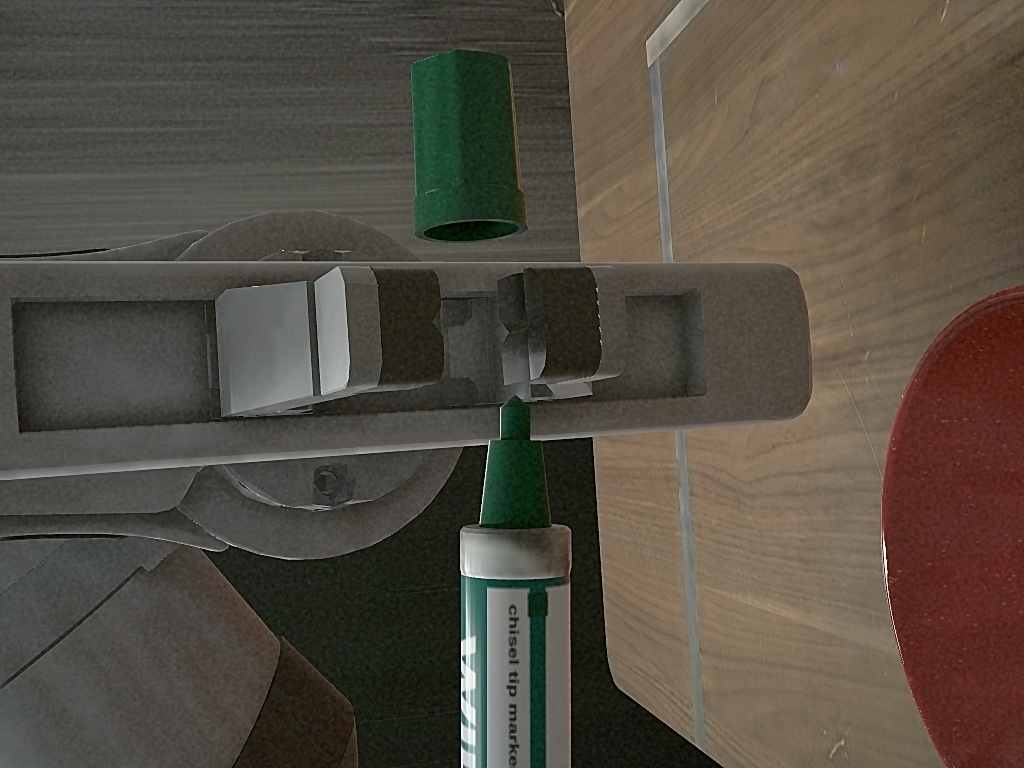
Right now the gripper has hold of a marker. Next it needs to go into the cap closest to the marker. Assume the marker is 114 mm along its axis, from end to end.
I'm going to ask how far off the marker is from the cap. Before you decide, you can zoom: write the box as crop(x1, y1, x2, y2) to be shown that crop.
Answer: crop(210, 30, 800, 620)
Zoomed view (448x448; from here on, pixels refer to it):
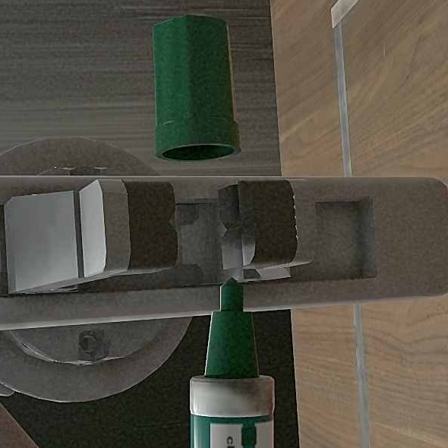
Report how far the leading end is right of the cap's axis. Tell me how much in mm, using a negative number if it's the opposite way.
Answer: +5
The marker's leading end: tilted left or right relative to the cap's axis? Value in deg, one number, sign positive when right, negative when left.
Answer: +4
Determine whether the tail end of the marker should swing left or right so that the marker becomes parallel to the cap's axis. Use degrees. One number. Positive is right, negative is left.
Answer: +4
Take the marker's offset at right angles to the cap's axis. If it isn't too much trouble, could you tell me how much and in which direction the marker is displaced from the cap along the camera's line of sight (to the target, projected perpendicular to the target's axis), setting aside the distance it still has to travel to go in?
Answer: 2 mm toward the camera
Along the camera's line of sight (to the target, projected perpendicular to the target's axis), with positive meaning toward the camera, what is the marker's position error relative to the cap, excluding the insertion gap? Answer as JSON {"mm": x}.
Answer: {"mm": 2}
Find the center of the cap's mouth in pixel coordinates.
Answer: (198, 152)
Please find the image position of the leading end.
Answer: (231, 276)
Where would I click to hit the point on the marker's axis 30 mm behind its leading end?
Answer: (232, 427)
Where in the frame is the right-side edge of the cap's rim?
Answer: (235, 150)
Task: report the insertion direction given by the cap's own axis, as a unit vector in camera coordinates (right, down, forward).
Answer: [-0.06, -1.00, 0.07]
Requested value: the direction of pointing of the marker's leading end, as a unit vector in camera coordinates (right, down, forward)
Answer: [0.00, -1.00, 0.06]
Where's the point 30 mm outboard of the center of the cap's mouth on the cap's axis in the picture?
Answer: (207, 299)
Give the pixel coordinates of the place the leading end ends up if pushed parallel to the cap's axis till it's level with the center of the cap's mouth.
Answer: (223, 149)
